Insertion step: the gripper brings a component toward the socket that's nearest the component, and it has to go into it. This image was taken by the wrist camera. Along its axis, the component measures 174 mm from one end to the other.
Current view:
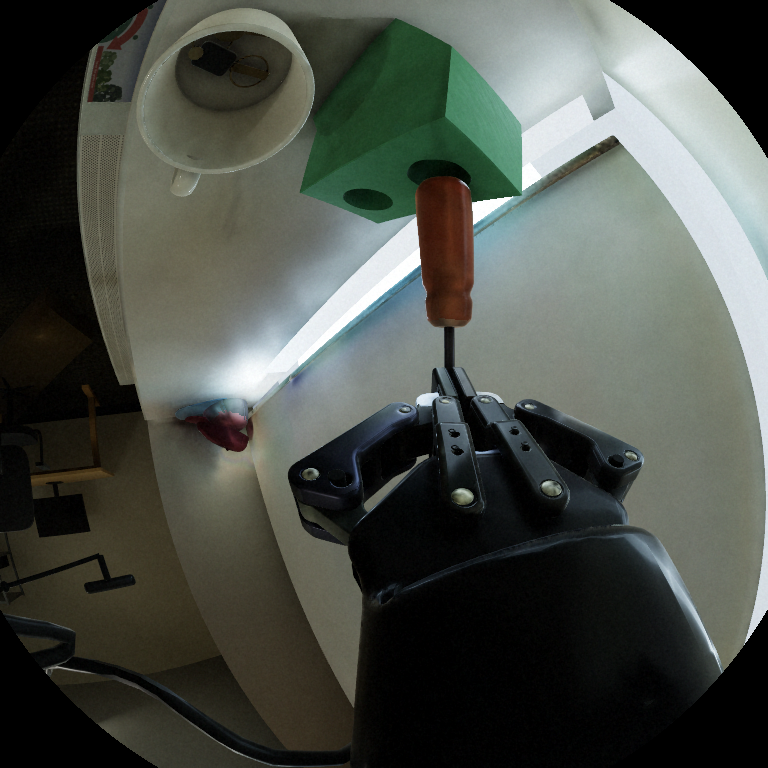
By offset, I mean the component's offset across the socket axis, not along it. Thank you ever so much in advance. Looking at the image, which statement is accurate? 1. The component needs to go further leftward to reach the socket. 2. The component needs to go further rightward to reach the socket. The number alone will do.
1

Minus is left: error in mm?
2.8 mm

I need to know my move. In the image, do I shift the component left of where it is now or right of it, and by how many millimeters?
Left of it, 2.8 mm

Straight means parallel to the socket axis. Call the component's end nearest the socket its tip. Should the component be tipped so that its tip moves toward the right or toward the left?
Its tip should move toward the right.

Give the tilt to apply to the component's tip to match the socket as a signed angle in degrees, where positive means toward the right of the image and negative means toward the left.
+9°

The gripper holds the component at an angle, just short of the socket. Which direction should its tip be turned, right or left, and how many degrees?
Right, 9 degrees

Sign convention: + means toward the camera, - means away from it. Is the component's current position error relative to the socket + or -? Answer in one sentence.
The error is -.

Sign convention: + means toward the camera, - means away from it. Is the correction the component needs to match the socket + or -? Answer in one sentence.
The correction is +.
